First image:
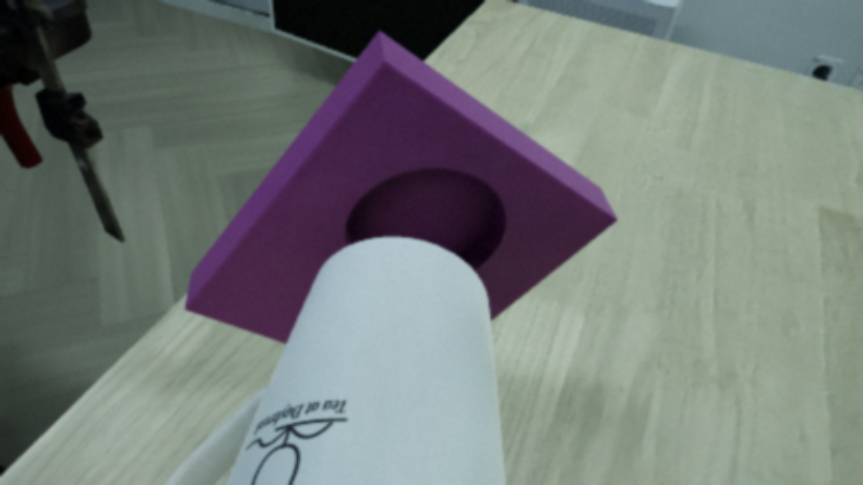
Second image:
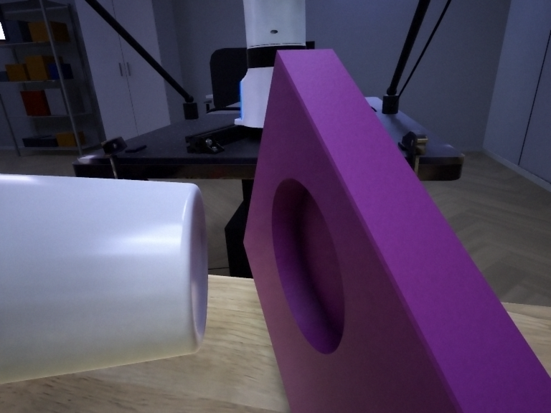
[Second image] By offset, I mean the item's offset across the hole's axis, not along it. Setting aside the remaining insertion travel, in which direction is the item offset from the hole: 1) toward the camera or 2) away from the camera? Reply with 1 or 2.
2
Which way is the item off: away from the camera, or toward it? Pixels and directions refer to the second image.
away
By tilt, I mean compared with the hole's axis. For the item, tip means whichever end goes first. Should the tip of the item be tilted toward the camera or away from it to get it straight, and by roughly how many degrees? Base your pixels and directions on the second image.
Away from the camera, 10°
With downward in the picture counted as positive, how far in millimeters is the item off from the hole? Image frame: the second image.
-8.3 mm
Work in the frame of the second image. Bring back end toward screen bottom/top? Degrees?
Toward screen bottom, 10°
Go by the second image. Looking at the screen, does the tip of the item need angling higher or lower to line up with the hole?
Higher
